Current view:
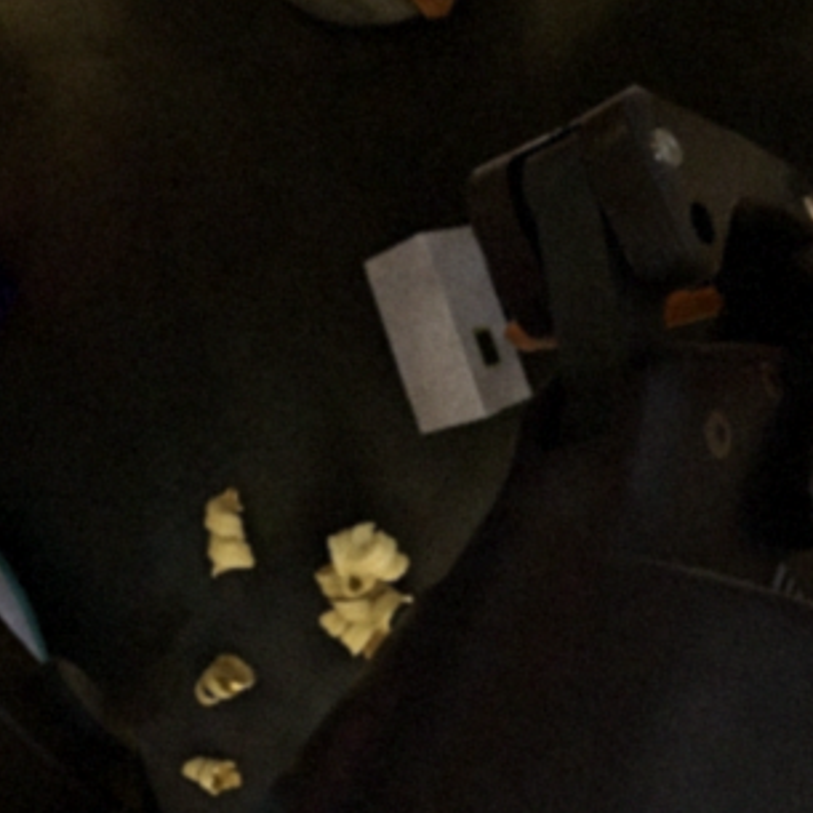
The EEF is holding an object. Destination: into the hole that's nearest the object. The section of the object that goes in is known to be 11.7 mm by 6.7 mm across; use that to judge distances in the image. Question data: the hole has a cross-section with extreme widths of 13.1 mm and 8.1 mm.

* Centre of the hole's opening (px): [487, 346]
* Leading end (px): [512, 336]
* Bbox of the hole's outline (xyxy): [475, 328, 499, 365]
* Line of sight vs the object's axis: 39.6 degrees
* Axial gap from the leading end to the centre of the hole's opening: 12 mm
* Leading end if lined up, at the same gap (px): [512, 337]
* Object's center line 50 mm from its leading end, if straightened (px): [634, 291]

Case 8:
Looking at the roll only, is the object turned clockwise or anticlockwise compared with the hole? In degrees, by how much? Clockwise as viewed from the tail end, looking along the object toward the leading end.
Hard to tell from this view: probably between 25.0 degrees anticlockwise and 53.0 degrees anticlockwise. A closer look or another angle would help.

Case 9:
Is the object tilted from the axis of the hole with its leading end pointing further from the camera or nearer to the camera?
Further

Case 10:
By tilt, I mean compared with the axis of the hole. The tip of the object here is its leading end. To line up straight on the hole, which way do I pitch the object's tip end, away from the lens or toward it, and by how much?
Toward the lens, 11.1°

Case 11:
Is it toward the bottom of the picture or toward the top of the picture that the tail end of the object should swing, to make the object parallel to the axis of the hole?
Up

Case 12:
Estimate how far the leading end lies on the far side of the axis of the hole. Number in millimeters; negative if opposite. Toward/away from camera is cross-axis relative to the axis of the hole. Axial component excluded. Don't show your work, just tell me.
0

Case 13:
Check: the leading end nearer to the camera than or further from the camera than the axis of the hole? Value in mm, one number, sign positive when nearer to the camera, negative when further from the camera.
0
